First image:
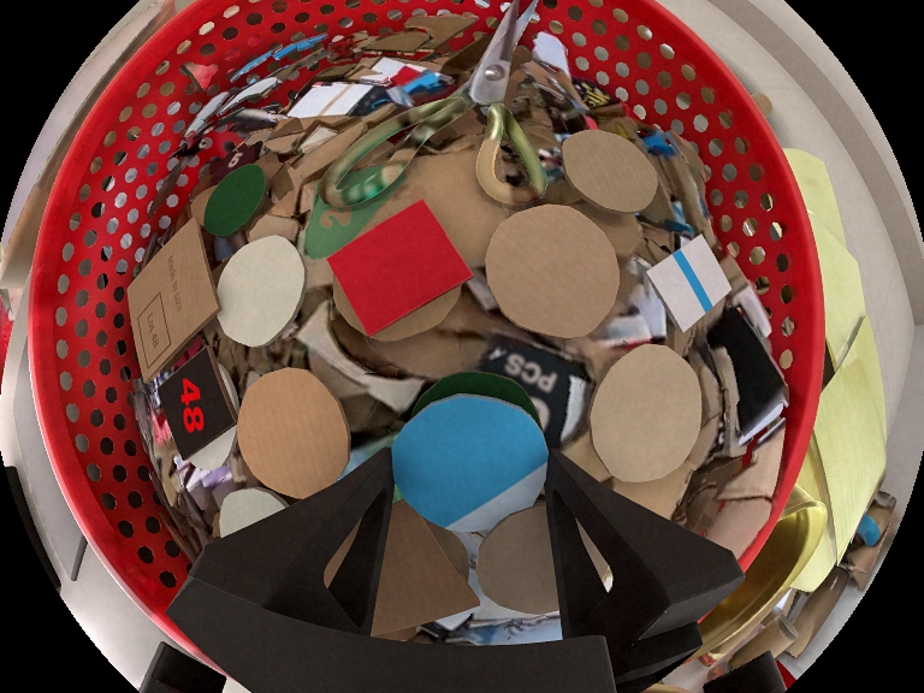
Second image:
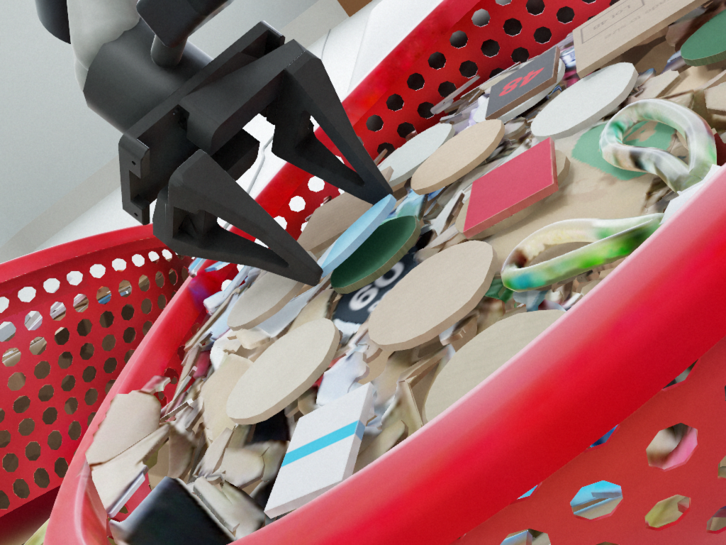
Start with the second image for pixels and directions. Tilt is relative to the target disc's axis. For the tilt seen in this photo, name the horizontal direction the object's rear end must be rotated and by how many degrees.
Right, 6°

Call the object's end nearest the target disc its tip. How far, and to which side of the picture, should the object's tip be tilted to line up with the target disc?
6° to the left

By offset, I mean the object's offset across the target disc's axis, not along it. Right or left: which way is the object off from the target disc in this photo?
It's off to the left.

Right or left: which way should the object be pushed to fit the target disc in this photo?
It should be pushed to the right.

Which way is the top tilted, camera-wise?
Away from the camera.

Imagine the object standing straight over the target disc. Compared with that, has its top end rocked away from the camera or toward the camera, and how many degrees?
Away from the camera, 10 degrees.

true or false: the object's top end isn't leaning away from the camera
false

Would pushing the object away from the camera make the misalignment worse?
Yes

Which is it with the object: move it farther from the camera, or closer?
Move it closer to the camera, 9.1 mm.
